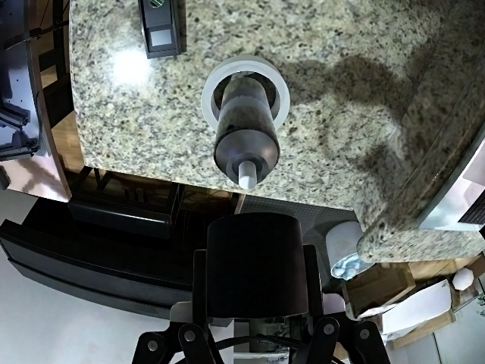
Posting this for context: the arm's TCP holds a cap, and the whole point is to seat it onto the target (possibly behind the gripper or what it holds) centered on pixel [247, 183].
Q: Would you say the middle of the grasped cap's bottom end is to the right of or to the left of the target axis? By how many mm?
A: Right, 2.6 mm

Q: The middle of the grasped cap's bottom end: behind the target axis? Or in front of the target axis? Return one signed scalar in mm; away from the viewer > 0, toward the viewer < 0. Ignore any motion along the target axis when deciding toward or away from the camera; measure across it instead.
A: +2.0

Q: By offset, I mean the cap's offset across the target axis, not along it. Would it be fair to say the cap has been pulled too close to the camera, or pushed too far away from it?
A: pushed

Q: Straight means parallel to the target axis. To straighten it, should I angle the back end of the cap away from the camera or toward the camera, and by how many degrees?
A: Toward the camera, 19 degrees

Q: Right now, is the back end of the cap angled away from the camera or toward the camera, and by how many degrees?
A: Away from the camera, 19 degrees

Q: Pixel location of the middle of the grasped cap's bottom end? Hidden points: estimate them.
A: (254, 229)

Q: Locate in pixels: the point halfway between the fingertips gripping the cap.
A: (254, 248)

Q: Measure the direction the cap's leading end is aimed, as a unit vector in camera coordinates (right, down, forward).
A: [-0.02, -0.87, 0.49]

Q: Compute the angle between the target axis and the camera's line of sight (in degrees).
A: 42 degrees

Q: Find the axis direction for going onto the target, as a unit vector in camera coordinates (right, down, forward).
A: [-0.01, -0.66, 0.75]

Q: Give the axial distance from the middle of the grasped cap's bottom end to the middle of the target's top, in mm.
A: 36.1 mm

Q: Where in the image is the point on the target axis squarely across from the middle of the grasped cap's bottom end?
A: (249, 227)

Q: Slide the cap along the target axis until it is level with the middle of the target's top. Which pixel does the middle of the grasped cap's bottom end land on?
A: (251, 185)

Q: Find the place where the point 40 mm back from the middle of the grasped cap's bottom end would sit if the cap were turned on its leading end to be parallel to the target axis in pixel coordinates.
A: (257, 297)
